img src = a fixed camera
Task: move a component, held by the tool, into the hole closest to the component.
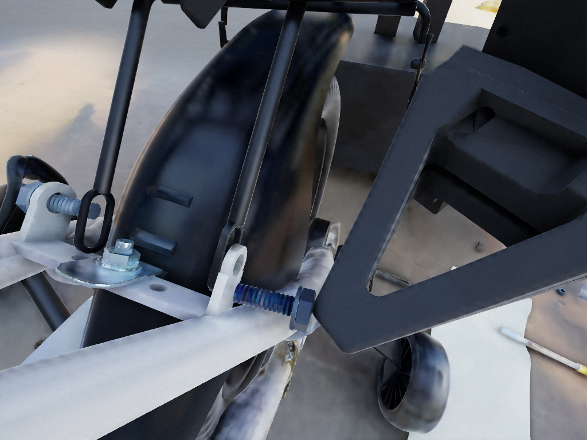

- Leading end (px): (237, 292)
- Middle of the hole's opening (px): (238, 265)
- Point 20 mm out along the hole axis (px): (302, 286)
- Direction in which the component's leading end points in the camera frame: [-0.97, -0.20, 0.16]
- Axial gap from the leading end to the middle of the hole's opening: 2.7 mm
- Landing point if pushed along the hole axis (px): (228, 289)
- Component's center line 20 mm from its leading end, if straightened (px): (303, 315)
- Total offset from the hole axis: 7.4 mm
